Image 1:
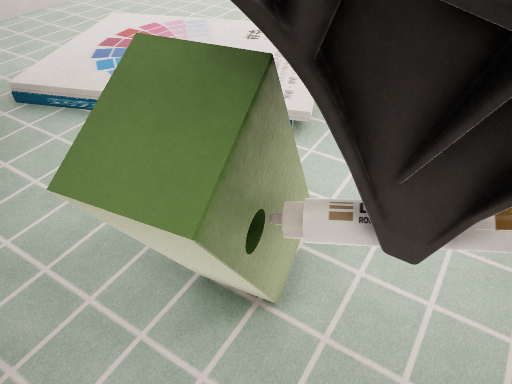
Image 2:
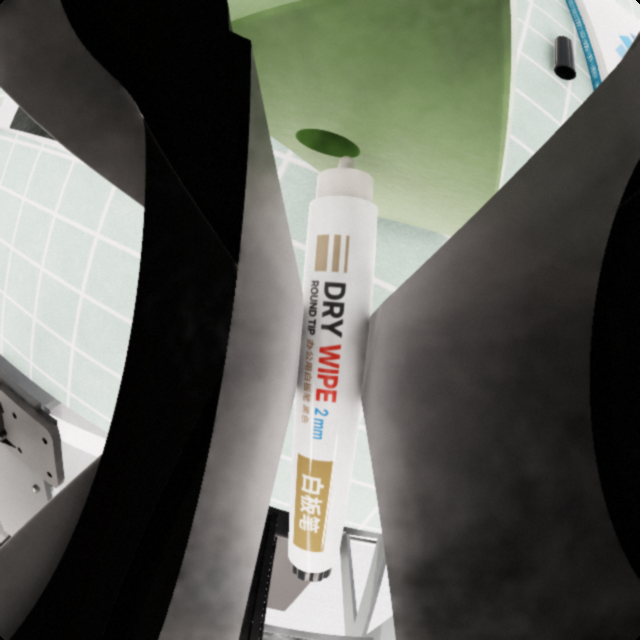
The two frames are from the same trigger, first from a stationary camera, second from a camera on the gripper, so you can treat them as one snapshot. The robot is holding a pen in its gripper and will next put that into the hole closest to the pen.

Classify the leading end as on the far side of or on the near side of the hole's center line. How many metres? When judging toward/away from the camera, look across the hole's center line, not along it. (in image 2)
Near side, 0.0027 m
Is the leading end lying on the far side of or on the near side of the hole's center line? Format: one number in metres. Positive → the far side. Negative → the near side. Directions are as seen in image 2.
-0.0027
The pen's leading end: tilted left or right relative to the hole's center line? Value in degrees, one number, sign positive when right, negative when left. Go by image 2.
-12
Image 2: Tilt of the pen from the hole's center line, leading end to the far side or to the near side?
Far side
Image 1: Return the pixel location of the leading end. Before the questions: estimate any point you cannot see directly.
(269, 218)
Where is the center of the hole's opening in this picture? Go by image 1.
(255, 231)
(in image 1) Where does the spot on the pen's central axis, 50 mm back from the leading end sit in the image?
(419, 224)
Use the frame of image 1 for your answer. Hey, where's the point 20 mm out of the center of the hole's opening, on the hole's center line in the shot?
(309, 248)
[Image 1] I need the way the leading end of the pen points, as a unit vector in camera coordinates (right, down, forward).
[-0.97, -0.02, 0.26]
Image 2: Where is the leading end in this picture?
(347, 156)
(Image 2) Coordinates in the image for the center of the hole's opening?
(327, 144)
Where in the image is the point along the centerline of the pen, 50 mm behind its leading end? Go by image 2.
(331, 367)
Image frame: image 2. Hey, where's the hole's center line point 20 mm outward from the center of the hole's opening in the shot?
(304, 217)
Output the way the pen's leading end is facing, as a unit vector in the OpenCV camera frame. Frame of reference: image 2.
[0.08, -1.00, -0.06]
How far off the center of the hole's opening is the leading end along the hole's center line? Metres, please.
0.0027 m
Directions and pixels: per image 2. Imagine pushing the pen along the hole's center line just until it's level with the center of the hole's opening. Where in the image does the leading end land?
(350, 147)
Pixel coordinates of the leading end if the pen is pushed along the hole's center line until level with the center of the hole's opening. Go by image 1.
(262, 216)
